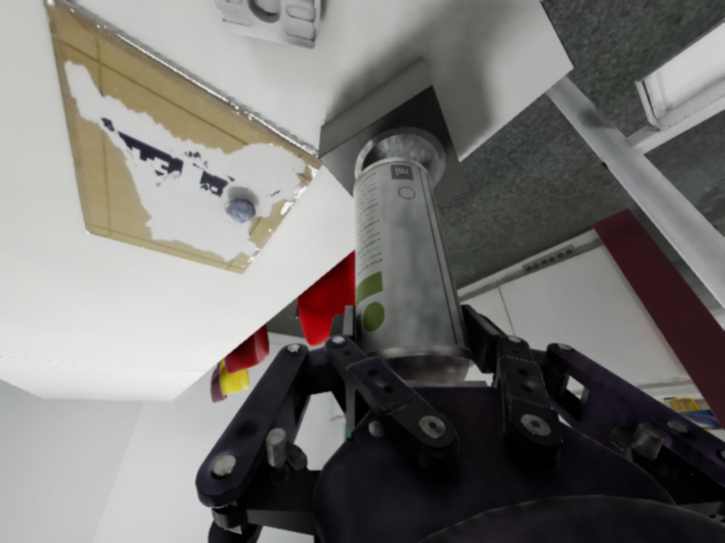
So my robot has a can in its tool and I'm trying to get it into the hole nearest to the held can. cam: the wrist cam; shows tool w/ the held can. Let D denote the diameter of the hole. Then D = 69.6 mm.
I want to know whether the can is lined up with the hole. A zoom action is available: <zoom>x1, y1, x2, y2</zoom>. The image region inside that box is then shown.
<zoom>220, 0, 620, 400</zoom>
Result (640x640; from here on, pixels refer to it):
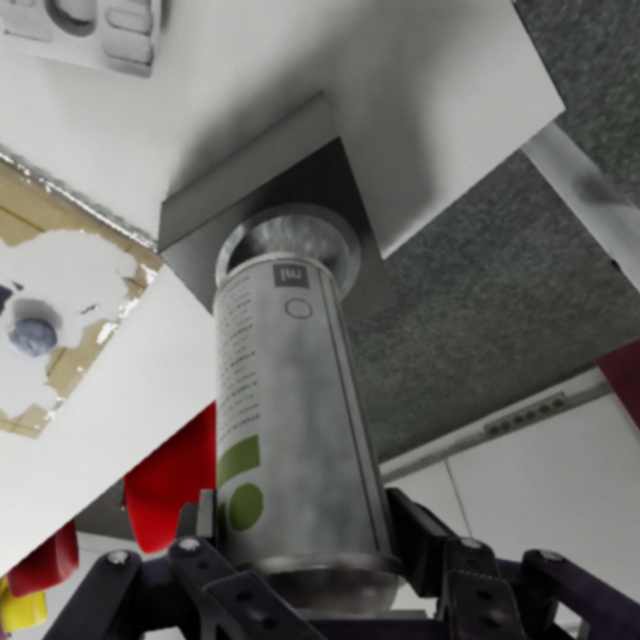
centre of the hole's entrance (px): (287, 274)
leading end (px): (275, 307)
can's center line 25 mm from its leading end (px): (279, 342)
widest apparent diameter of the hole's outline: 126 px
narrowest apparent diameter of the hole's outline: 102 px
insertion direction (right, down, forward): [-0.03, -0.85, 0.52]
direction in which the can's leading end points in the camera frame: [-0.02, -0.85, 0.52]
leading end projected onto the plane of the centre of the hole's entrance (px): (270, 271)
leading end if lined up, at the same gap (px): (293, 310)
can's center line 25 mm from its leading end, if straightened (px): (279, 342)
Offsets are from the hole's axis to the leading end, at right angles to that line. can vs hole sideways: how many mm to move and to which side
9.0 mm, right
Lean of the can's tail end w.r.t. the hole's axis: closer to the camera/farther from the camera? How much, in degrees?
0 degrees
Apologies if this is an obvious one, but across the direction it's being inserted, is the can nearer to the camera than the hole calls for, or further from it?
nearer
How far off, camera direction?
4.5 mm too close to the camera.
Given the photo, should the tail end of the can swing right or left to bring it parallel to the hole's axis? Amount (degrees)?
0 degrees
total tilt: 0 degrees
